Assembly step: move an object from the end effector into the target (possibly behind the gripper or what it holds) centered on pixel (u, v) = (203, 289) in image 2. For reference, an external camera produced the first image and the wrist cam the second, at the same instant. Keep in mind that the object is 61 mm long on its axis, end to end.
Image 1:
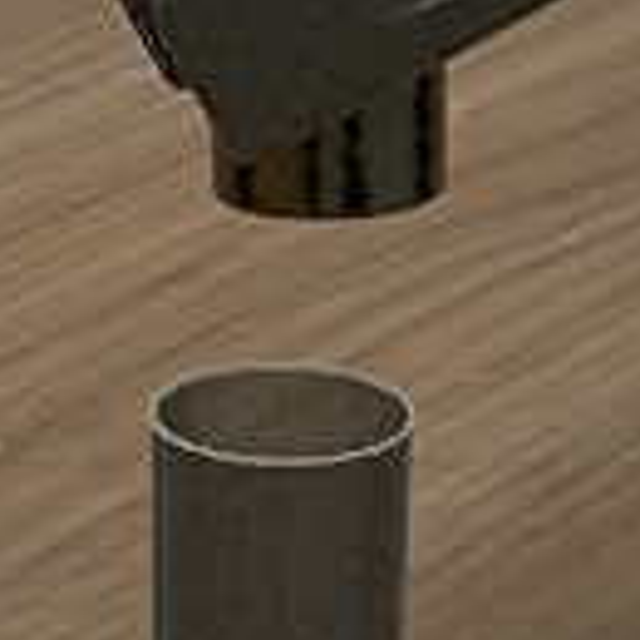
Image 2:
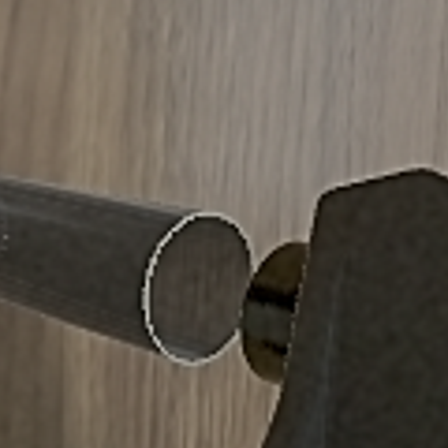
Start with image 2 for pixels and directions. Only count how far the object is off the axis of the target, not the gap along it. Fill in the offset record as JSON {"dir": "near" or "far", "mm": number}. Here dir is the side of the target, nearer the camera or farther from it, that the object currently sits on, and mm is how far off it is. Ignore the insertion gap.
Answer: {"dir": "near", "mm": 4}

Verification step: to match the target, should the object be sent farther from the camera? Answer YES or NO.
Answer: YES

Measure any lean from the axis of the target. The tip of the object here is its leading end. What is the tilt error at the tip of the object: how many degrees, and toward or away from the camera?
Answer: 3° toward the camera

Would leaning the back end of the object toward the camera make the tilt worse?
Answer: No

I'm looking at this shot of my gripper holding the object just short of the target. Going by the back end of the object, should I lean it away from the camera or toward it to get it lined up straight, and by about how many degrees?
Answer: Toward the camera, 3°
